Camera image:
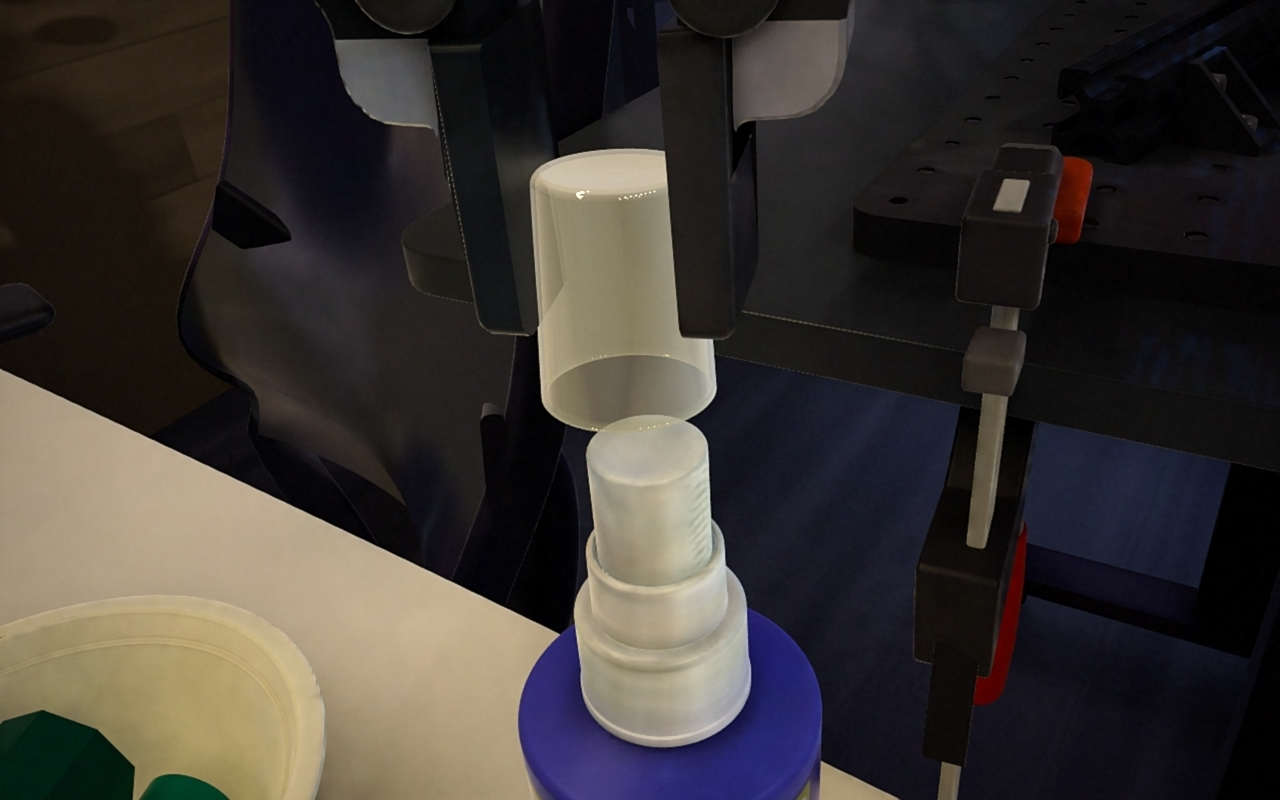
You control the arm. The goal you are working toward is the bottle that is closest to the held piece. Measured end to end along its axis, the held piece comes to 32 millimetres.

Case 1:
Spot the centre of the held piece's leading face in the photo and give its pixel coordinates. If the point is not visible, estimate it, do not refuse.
(629, 390)
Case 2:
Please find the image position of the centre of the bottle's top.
(646, 445)
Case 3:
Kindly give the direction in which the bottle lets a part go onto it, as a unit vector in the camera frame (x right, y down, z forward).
[0.08, 0.84, 0.53]
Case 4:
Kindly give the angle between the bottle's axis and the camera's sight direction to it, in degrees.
55 deg
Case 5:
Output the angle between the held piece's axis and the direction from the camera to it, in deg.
63 deg
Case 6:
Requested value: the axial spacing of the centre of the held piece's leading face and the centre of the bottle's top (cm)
0.71 cm
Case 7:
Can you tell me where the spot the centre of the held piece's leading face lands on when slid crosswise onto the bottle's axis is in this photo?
(642, 403)
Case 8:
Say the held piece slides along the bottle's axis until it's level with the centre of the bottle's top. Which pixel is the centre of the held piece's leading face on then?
(633, 432)
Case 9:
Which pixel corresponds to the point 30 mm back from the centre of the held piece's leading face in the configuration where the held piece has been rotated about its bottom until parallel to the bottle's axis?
(608, 186)
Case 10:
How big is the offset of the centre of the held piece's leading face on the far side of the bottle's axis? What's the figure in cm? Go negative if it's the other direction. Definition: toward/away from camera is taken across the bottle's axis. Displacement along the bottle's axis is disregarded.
+0.37
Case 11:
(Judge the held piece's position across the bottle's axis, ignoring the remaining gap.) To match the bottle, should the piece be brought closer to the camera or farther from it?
Closer
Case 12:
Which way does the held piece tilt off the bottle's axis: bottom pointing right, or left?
Left
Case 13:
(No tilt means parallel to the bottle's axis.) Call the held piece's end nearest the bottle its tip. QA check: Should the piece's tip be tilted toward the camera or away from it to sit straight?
The tip should be tilted 5° away from the camera.
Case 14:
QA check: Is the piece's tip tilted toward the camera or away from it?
The tip is tilted 5° toward the camera.
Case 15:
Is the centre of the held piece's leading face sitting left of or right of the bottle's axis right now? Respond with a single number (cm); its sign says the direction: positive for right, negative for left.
-0.17
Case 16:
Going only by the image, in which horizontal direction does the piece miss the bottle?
Leftward
